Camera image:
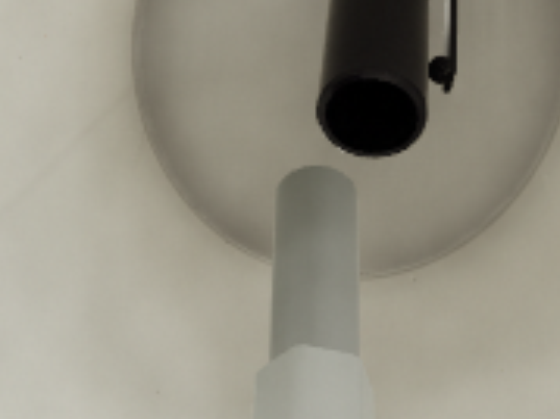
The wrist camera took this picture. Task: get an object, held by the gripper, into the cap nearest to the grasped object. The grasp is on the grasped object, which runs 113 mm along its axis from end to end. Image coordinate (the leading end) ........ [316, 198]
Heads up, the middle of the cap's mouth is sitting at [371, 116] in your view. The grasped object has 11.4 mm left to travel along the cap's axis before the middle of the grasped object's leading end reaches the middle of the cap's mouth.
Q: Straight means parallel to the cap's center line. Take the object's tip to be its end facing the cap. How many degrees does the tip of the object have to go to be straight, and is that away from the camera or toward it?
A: 4°, toward the camera

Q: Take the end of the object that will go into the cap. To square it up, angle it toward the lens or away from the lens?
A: Toward the lens

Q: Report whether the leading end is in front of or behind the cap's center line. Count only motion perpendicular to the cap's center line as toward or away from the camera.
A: Behind

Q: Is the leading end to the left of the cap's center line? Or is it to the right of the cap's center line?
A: Left

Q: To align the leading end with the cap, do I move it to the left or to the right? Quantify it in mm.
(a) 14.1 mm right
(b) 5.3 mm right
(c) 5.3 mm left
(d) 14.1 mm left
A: b
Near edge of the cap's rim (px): [375, 78]
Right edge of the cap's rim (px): [418, 121]
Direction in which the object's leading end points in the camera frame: [-0.01, -0.81, 0.59]
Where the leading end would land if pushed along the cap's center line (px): [323, 125]
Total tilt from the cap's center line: 5°
